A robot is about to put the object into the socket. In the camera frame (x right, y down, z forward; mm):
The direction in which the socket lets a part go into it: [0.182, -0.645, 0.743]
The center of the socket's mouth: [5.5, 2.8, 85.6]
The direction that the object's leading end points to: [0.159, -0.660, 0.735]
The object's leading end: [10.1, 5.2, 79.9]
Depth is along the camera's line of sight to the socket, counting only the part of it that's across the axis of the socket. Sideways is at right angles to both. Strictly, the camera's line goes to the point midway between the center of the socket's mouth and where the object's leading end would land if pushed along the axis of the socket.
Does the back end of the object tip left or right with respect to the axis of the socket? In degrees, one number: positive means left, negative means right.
-1
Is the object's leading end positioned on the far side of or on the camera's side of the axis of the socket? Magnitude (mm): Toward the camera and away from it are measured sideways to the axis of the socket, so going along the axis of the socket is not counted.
Camera's side, 2.2 mm
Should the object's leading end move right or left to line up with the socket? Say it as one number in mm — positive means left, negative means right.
+5.4
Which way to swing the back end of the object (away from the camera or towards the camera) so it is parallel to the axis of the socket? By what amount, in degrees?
Towards, 1°
